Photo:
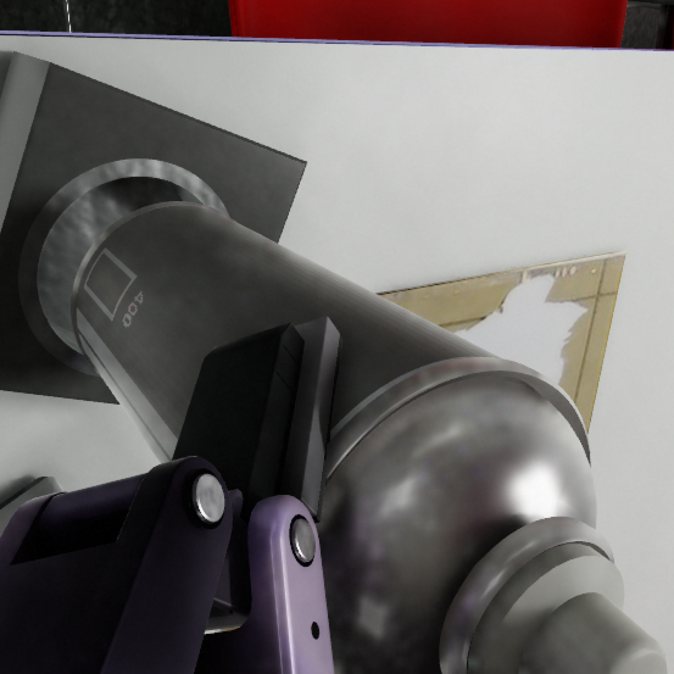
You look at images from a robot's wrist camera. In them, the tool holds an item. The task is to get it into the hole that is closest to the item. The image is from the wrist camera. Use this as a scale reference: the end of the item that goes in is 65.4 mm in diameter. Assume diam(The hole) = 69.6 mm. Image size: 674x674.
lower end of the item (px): x=173, y=301
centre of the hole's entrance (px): x=136, y=273
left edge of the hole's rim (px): x=37, y=292
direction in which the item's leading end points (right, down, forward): [-0.46, -0.31, 0.83]
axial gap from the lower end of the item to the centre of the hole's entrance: 33.5 mm
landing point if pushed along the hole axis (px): x=136, y=271
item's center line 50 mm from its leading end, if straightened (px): x=245, y=361
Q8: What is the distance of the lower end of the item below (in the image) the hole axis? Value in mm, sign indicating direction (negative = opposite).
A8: -0.8
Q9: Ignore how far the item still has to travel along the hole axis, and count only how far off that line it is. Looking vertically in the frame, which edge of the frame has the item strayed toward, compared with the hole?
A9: The top edge
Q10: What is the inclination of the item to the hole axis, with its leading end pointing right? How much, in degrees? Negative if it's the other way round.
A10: 4
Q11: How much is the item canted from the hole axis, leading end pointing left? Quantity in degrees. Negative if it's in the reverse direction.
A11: -4
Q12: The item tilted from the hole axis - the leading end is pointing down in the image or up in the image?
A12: down
